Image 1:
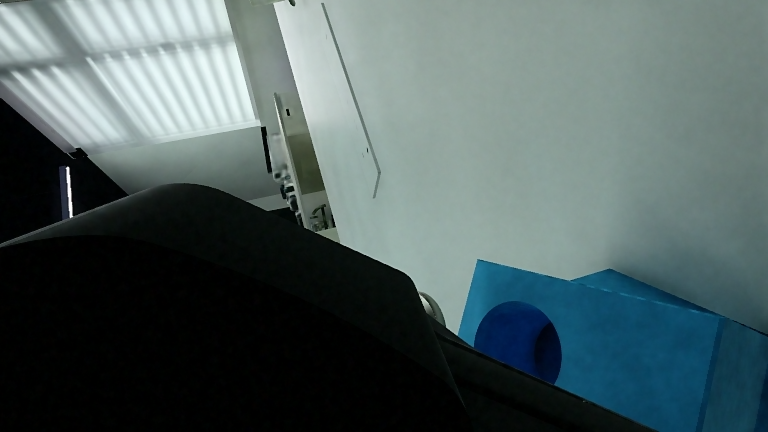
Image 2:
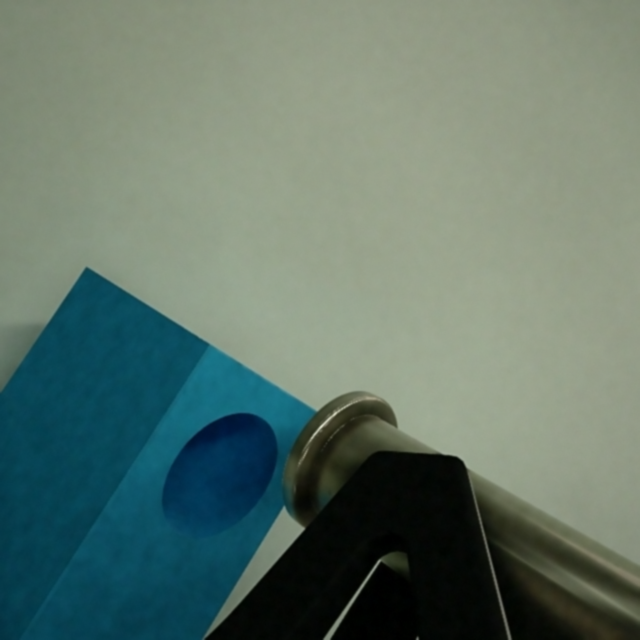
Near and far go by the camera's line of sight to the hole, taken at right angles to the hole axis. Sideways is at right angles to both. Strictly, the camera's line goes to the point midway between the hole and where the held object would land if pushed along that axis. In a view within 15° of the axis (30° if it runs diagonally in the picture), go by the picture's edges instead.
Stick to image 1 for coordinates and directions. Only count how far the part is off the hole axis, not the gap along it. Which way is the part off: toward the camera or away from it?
Away from the camera, 16.5 mm.

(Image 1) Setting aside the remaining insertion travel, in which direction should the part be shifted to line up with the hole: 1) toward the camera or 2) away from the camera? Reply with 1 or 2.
1

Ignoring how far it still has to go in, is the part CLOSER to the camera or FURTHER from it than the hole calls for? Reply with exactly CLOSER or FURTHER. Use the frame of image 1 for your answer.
FURTHER
